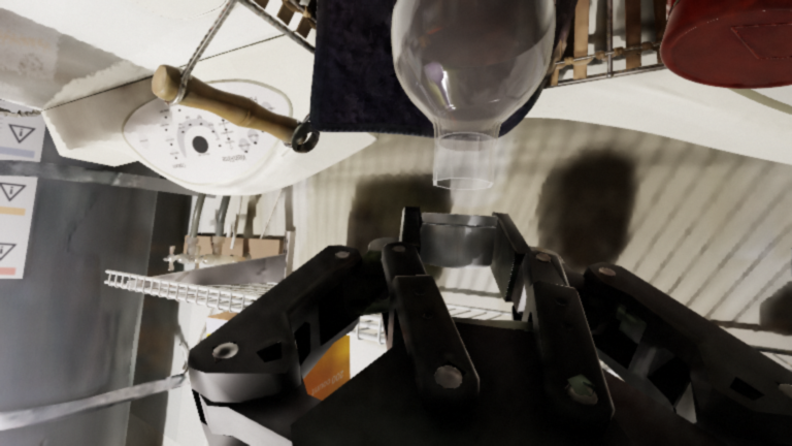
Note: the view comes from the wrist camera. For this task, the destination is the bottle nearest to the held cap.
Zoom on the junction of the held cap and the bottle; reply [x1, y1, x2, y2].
[370, 130, 520, 280]
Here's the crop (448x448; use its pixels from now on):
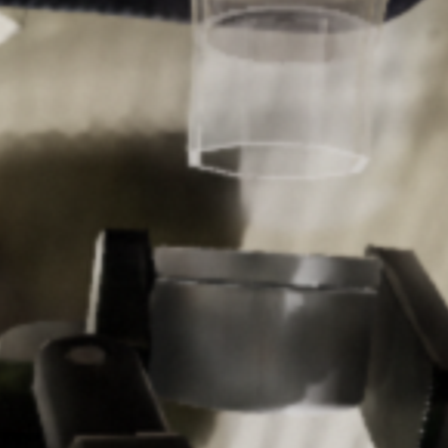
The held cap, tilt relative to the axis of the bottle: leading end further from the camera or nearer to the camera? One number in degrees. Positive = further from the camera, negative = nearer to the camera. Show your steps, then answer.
If it were straight, the held cap would be seen about 83° from end-on
It's seen about 90° from end-on
Its back end leans 90 - 83 = 7° further from the camera, so its leading end points nearer to the camera
Answer: -7
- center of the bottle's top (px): [276, 162]
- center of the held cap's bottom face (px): [266, 251]
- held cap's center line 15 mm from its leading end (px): [260, 359]
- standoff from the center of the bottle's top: 13.1 mm
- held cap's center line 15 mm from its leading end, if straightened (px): [260, 359]
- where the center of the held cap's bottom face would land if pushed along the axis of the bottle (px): [271, 158]
